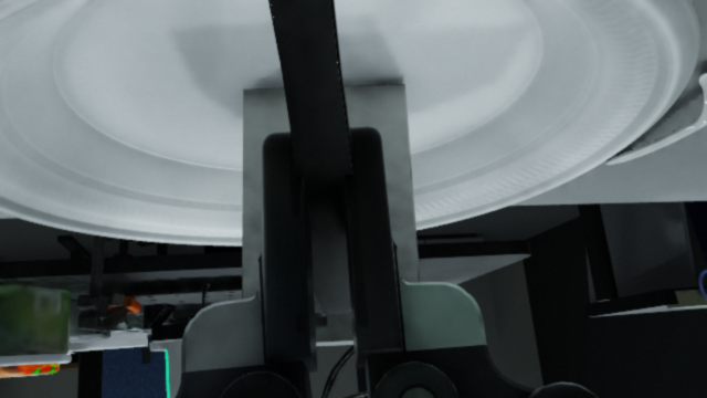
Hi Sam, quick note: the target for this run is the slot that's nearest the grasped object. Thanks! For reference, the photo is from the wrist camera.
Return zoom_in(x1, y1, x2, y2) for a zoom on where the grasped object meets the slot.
zoom_in(240, 220, 390, 370)
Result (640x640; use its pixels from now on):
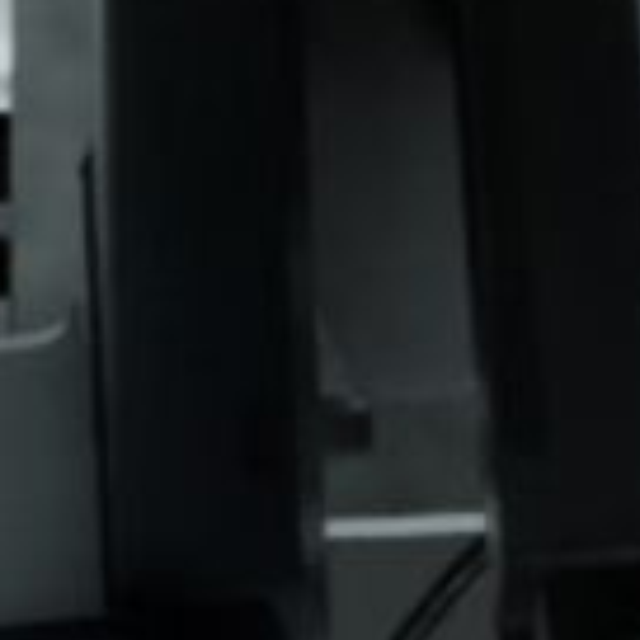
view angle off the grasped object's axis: 19.9°
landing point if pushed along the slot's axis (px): (413, 412)

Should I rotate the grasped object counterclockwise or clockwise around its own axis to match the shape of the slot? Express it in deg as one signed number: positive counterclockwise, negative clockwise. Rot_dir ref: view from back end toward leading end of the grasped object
0.6

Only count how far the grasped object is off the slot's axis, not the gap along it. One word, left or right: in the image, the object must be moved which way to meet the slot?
left

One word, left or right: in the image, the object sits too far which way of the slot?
right

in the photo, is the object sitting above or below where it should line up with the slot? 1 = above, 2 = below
1

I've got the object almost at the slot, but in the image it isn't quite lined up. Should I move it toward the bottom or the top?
bottom

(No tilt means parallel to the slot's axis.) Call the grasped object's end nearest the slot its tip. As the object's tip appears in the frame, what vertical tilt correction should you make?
Tip tilted up

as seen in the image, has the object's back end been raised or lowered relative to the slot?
it's been raised.
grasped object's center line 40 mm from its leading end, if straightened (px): (409, 311)
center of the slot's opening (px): (285, 427)

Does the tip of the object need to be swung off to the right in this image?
No.

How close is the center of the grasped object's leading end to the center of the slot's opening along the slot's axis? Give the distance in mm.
Can't tell exactly from nearly end-on: about 4 to 22 mm. A look from the side would settle it.
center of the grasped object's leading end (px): (412, 388)
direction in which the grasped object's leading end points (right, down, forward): [0.02, 0.51, 0.86]
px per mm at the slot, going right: 14.7
